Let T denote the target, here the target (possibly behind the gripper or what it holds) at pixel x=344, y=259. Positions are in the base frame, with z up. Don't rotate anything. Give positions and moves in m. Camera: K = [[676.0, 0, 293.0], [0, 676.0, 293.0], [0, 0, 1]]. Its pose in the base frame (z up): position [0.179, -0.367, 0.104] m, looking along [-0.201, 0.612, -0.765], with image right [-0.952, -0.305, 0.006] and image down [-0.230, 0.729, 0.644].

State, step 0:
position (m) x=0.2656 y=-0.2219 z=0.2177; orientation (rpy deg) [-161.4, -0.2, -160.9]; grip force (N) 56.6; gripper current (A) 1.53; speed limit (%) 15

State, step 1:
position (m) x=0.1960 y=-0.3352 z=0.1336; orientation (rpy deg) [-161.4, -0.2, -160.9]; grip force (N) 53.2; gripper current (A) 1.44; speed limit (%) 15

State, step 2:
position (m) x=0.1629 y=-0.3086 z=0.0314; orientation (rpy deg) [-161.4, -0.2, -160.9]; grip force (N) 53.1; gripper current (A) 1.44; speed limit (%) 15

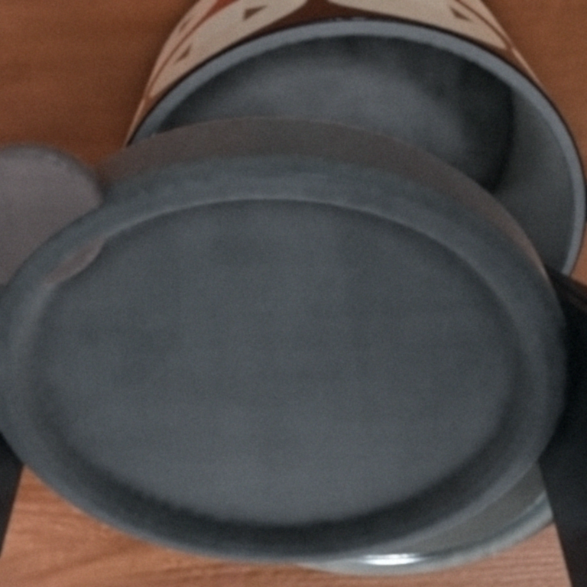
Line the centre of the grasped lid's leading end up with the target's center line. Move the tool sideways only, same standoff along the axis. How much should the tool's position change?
x=-0.0064 y=-0.0094 z=0.0000

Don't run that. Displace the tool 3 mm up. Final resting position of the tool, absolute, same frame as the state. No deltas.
x=0.1629 y=-0.3086 z=0.0344

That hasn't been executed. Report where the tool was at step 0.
x=0.2656 y=-0.2219 z=0.2177

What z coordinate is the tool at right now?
0.0314
